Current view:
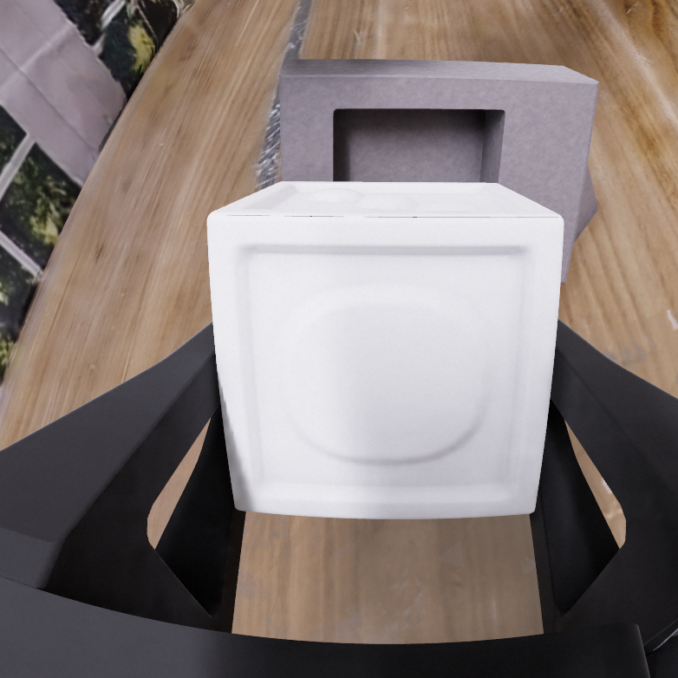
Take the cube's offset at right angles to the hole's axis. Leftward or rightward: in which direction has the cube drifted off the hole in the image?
Leftward

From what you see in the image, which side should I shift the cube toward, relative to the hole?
The right

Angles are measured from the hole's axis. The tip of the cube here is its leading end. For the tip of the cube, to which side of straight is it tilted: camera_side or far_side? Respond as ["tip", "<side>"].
["tip", "far_side"]

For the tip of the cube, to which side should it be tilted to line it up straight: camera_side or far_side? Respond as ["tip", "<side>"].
["tip", "camera_side"]

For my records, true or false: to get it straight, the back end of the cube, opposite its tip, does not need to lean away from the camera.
False

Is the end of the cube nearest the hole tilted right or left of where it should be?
right

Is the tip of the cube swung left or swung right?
It's swung right.
